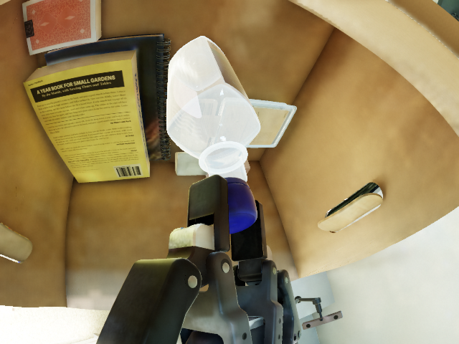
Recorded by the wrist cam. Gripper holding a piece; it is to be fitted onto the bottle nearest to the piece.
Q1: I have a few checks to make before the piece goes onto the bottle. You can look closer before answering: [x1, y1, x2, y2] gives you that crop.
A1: [150, 170, 250, 270]
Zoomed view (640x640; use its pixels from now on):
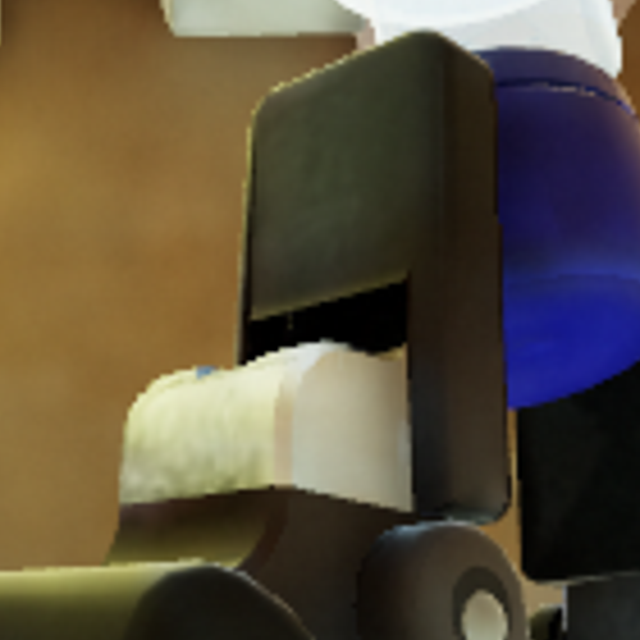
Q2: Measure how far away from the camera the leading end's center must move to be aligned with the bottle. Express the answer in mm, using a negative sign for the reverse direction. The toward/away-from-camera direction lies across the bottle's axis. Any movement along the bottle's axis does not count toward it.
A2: -0.7
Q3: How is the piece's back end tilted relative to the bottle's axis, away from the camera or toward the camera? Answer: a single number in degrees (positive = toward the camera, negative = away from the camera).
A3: 7
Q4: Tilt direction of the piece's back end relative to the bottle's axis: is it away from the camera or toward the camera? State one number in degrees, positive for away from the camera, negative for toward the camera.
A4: -7
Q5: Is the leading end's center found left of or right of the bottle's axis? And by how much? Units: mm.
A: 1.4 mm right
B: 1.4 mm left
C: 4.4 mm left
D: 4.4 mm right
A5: C
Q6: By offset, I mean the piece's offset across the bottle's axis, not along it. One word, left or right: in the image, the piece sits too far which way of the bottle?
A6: left
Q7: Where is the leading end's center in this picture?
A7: (476, 143)
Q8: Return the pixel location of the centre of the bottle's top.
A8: (509, 82)
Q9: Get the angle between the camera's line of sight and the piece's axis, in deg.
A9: 56
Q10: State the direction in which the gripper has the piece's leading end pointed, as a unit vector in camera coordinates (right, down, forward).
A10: [-0.21, -0.74, 0.64]
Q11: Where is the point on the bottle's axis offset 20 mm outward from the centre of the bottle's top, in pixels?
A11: (557, 270)
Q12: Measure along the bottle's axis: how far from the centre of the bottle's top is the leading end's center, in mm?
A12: 5.3 mm
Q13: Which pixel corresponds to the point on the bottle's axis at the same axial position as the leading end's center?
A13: (521, 129)
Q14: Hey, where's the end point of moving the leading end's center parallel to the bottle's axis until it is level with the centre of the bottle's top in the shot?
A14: (465, 96)
